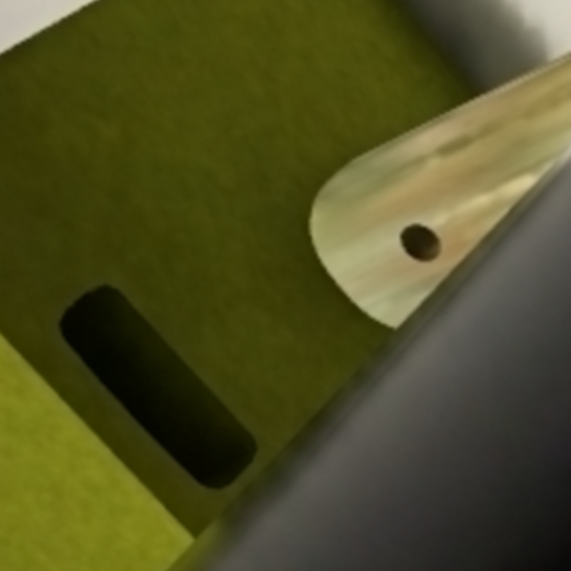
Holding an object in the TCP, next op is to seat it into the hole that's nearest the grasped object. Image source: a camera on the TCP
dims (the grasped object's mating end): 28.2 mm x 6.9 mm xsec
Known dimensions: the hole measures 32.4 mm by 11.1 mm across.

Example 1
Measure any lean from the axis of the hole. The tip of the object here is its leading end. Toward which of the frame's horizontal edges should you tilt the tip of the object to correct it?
Toward the bottom edge
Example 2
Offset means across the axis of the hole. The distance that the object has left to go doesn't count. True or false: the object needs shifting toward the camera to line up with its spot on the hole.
True
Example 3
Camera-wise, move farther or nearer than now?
Nearer
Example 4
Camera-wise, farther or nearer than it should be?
Farther
